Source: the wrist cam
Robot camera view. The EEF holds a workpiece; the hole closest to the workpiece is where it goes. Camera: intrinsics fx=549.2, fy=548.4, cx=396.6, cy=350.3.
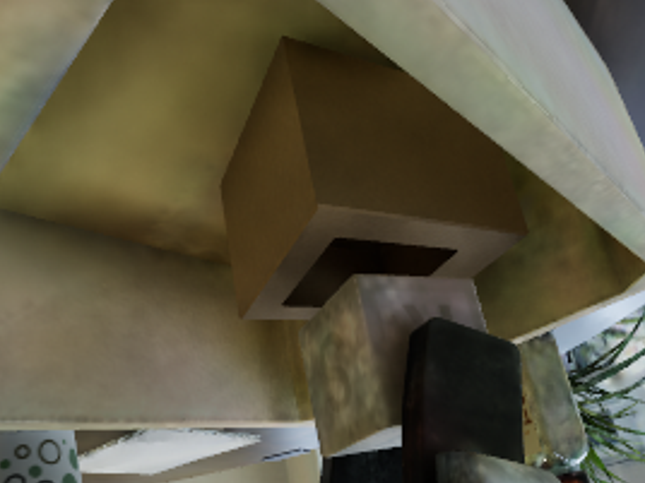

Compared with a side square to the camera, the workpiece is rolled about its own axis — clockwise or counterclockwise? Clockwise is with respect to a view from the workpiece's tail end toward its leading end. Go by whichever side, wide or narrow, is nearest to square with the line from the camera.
clockwise
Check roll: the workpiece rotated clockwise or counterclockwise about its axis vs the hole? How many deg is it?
1 deg counterclockwise
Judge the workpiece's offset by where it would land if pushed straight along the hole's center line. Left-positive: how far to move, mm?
2 mm
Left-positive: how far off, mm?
-2 mm
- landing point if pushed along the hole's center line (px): [374, 270]
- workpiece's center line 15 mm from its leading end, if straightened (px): [396, 367]
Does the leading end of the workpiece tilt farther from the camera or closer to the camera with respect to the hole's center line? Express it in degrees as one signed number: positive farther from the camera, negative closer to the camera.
-2
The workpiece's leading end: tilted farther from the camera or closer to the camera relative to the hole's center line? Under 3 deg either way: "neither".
neither
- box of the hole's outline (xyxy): [280, 236, 460, 309]
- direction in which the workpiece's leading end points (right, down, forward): [-0.22, -0.94, 0.27]
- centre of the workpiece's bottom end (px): [382, 304]
